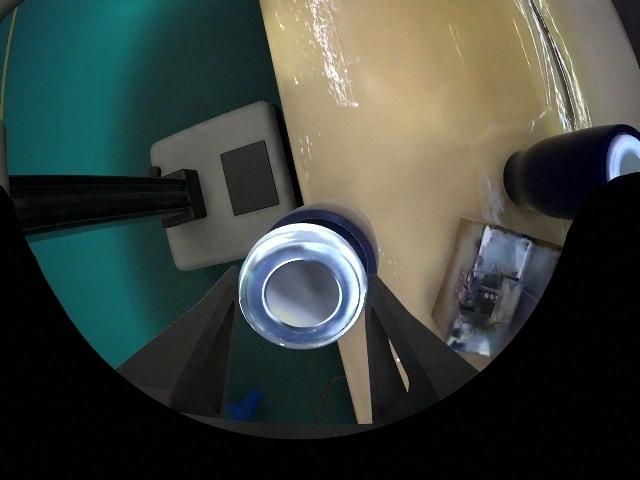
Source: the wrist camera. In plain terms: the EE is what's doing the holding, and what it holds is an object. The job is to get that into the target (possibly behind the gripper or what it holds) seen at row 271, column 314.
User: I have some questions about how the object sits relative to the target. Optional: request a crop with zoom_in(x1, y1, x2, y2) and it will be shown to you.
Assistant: zoom_in(200, 190, 390, 380)
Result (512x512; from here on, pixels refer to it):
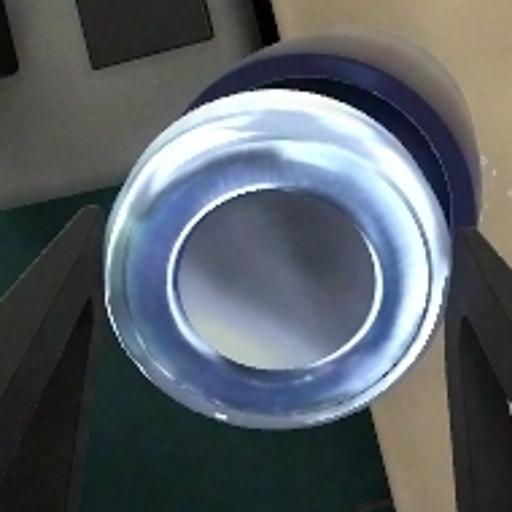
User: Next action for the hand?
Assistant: Swing the object's rear end 11 deg left and 6 deg up in the image, pivoting on its leading end. Move the object 1.6 mm right and 1.3 mm down in the image. Then guide it straight in.
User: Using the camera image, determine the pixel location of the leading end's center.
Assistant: [276, 252]
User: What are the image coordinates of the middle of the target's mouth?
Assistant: [308, 220]
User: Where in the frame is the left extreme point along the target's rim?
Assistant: [170, 214]
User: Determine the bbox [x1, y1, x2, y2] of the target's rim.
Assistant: [170, 76, 452, 351]
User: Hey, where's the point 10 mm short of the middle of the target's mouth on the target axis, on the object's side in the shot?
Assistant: [301, 232]
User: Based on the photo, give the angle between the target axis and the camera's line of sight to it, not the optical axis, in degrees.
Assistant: 17
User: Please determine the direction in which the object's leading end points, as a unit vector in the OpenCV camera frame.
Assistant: [-0.06, -0.25, 0.97]
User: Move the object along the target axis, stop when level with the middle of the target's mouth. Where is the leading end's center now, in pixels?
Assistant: [301, 214]
